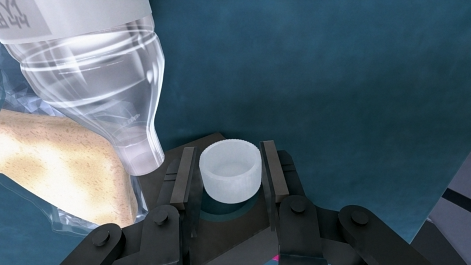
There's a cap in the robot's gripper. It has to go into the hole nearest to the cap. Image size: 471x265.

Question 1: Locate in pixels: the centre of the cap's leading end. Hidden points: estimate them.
[232, 182]

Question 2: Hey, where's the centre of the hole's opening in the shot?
[222, 189]

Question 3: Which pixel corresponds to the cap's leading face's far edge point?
[229, 163]

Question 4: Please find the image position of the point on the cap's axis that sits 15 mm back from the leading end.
[230, 161]

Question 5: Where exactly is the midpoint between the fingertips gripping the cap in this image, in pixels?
[230, 165]

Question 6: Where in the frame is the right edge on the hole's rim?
[251, 184]

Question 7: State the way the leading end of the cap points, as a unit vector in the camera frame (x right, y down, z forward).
[0.07, 0.82, 0.57]

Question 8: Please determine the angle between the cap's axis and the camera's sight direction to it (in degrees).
43.6°

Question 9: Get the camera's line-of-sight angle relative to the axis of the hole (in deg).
42.9°

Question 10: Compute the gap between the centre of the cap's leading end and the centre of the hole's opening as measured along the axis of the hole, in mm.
7.1 mm

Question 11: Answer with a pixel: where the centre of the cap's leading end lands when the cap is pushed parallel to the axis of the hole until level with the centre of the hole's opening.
[233, 191]

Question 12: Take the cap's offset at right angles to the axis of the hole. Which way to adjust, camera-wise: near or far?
Far.

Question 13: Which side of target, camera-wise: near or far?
Near.
